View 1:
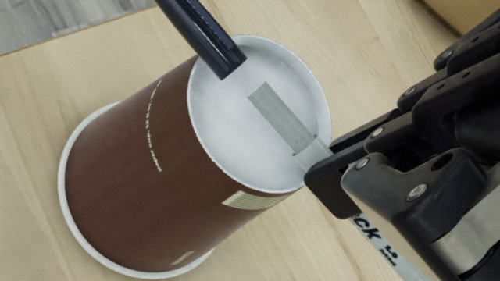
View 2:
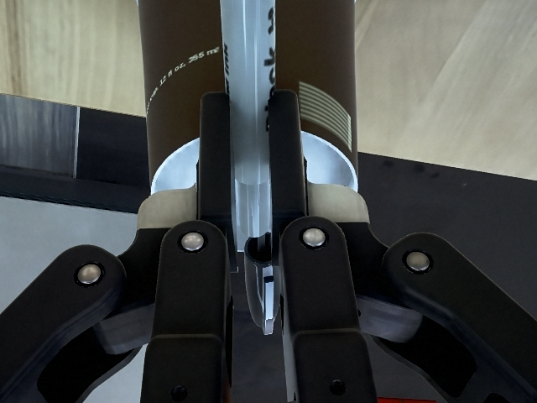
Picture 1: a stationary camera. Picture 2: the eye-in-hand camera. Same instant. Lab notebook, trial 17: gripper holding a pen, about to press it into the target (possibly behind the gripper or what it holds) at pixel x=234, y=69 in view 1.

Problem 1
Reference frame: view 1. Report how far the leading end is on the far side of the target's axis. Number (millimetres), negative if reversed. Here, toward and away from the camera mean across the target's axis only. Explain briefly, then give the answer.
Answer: View 1: leading end at (255, 89), target at (234, 69)
View 2: leading end at (254, 225), target at (264, 247)
Let g be the gap along the axis, d the offset away from view 1's camera, and s the offset to the right in view 1
s ≈ 1.3 mm
In view 1 it looks 10.0 mm out along the axis: 1.0 g - 0.03 d = 10.0
In view 2 it looks 6.7 mm out along the axis: 0.54 g + 0.64 d - 0.55 s = 6.7
Solving: g = 10.1 mm, d = 3.1 mm
Answer: +3.1
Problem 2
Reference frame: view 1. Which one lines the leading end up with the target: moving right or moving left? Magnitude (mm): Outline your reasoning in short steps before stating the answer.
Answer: Leading end at (255, 89), target at (234, 69)
Gap along the axis ≈ 10.1 mm
Pushed straight in, it lands at (237, 67)
Its miss has a component of 3.6 px right
Scale that way ≈ 2.87 px/mm
Offset = 3.6 / 2.87 = 1.3 mm
Answer: 1.3 mm left
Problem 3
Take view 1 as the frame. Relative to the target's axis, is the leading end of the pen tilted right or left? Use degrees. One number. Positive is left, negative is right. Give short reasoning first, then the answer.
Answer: Leading end at (255, 89)
50 mm back along its center line: (346, 193)
If it were straight, that would be at (345, 194)
The difference has a component of 1.0 px right
At about 2.77 px/mm, that's 1.0 / 2.77 = 0.4 mm
Its tail end leans asin(0.4 / 50) = 0° that way
Answer: 0
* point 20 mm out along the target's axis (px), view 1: (271, 113)
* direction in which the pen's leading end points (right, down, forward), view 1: [-0.66, -0.75, -0.12]
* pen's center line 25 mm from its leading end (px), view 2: (252, 171)
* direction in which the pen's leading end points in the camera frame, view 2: [0.00, 0.60, 0.80]
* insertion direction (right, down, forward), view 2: [-0.01, 0.60, 0.80]
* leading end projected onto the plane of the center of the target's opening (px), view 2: (254, 243)
